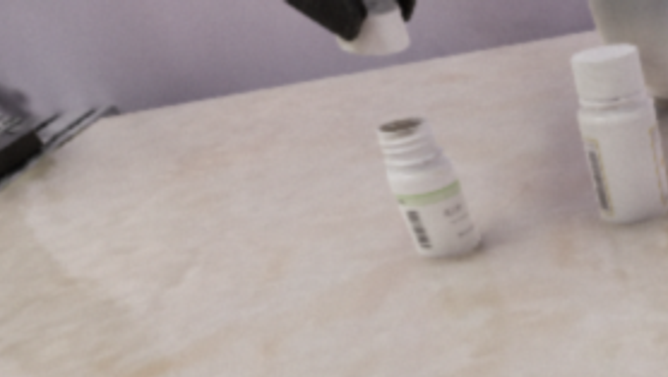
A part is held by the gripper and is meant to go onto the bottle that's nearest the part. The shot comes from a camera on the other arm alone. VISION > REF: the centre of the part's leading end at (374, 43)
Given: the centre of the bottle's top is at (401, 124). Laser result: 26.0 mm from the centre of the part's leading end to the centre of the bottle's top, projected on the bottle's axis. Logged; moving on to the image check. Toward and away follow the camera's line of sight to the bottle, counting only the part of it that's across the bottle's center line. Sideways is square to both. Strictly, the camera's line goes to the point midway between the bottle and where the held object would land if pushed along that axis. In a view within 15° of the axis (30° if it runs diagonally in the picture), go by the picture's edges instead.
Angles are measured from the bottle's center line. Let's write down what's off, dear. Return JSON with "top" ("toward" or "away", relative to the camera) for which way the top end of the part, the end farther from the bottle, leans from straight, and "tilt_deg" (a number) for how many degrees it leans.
{"top": "toward", "tilt_deg": 8}
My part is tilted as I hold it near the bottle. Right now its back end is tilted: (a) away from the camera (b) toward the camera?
b
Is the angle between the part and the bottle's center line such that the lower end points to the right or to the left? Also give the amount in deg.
6 degrees left
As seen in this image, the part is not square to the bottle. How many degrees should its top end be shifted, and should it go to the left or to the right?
6 degrees, to the left
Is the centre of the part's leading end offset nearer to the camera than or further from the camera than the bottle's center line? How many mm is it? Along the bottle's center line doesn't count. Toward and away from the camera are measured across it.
Unclear from this view: somewhere between 8.0 mm nearer and 10.0 mm further. I'd look again from closer, or from another side.
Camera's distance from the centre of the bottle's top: 42.0 cm
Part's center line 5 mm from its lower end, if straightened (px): (368, 27)
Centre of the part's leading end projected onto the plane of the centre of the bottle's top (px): (406, 124)
